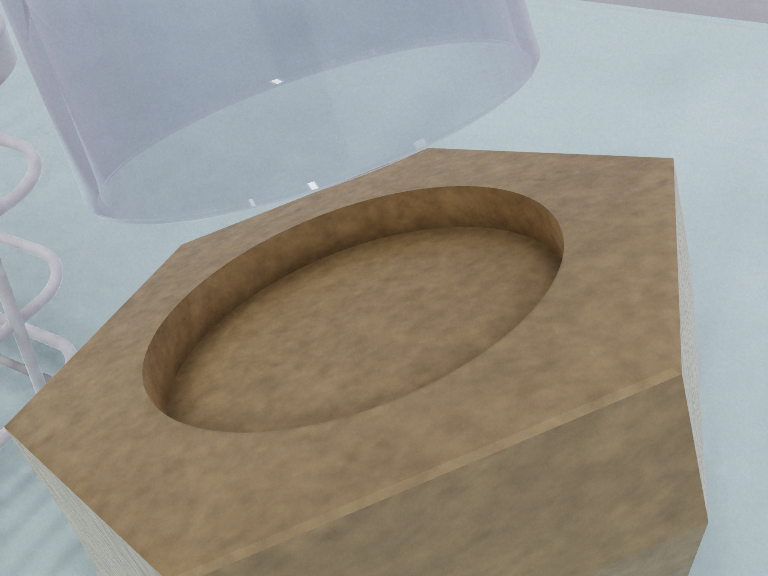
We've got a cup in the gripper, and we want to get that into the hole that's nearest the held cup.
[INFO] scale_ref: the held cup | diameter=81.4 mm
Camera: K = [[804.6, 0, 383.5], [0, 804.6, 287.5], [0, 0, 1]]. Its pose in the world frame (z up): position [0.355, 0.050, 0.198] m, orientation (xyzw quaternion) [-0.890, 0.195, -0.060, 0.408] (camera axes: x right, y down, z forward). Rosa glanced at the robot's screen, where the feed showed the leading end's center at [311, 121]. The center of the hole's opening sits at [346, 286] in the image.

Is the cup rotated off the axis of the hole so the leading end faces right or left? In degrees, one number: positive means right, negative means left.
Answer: -1
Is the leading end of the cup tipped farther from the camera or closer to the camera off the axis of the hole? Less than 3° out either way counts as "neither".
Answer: neither
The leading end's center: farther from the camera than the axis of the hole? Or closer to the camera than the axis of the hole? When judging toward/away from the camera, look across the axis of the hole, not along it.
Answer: closer
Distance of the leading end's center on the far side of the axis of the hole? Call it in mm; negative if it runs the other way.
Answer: -2.7
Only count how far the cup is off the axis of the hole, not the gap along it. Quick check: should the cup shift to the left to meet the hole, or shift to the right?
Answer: It should shift to the left.
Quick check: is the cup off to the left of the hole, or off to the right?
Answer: It's off to the right.
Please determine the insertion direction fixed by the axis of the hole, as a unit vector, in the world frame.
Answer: [0.15, -0.30, -0.94]
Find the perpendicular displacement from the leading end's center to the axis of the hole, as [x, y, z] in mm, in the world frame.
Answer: [-4.2, 3.2, -1.7]
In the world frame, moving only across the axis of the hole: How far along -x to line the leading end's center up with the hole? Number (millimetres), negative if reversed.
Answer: +4.2
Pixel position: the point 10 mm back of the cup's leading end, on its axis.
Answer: [292, 66]
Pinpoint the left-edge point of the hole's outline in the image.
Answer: [143, 363]
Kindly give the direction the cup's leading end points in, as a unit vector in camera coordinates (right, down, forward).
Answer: [0.29, 0.85, 0.43]
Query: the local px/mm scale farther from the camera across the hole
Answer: 2.2
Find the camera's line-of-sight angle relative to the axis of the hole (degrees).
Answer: 64
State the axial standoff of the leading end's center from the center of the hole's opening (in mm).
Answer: 33.8
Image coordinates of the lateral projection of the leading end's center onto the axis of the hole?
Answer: [284, 127]
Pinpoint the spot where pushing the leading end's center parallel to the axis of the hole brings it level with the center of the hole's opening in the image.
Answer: [372, 282]
